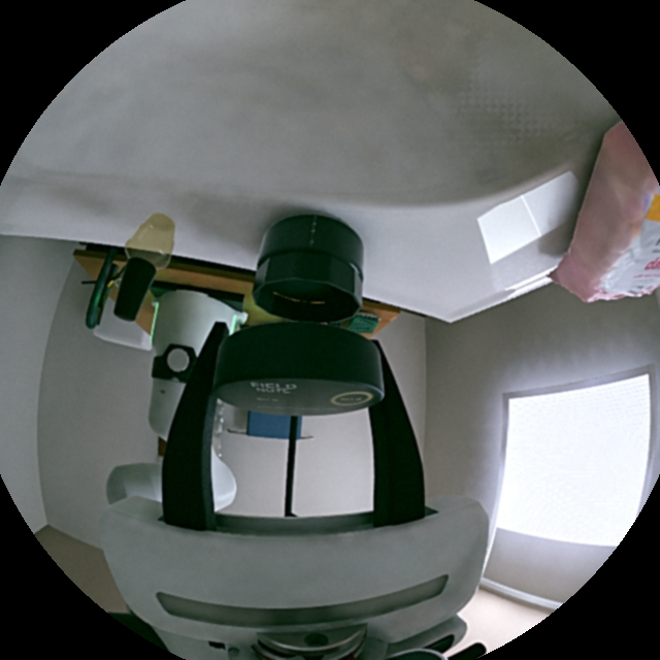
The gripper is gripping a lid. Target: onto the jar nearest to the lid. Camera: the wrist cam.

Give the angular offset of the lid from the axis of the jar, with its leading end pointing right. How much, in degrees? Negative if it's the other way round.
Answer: -4
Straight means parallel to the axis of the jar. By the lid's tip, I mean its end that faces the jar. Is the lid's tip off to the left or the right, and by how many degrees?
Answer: The left, 4°
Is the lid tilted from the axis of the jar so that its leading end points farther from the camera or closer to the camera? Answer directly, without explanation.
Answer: farther
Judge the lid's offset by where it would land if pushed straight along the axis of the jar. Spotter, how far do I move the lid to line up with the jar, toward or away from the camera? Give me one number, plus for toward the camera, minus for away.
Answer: -25.3 mm
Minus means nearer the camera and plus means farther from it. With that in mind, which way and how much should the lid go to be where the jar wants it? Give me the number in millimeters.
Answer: +25.3 mm
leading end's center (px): x=298, y=361
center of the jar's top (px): x=305, y=305
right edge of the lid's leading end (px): x=375, y=363
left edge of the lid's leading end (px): x=221, y=357
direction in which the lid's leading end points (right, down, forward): [-0.03, -0.88, 0.48]
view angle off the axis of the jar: 67°
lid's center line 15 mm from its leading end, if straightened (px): x=295, y=393
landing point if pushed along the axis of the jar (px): x=307, y=286
